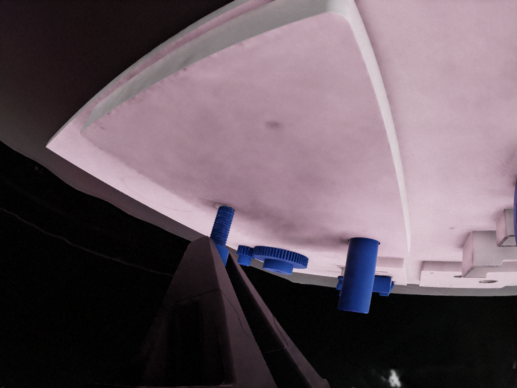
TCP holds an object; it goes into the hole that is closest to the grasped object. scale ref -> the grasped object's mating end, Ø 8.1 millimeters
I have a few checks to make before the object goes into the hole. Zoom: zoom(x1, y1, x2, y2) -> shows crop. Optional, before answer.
zoom(180, 170, 280, 270)
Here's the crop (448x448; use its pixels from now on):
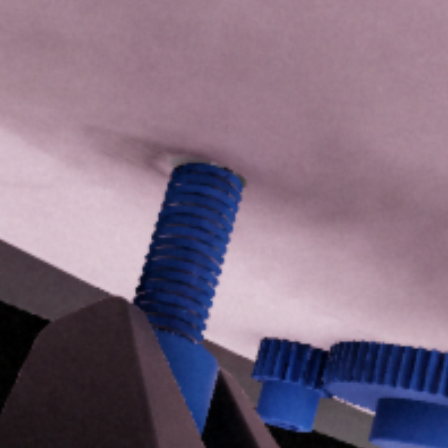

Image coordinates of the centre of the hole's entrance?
(207, 173)

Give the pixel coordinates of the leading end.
(207, 180)

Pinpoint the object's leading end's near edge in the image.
(212, 164)

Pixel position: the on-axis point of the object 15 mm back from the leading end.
(172, 304)

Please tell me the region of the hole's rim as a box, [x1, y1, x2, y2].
[168, 157, 245, 189]

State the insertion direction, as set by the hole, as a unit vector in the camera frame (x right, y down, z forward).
[0.24, -0.90, 0.36]

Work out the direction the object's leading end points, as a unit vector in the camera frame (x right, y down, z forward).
[0.19, -0.83, 0.53]

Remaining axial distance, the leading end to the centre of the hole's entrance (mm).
1.5 mm

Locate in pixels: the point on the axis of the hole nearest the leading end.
(203, 186)

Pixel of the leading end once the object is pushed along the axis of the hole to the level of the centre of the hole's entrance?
(211, 168)

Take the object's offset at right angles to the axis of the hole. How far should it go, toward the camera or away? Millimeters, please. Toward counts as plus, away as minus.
-2.6 mm

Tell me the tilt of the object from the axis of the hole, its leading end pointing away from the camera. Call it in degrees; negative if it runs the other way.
11

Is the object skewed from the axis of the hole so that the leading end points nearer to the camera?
no

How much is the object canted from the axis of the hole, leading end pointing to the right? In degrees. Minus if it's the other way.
0
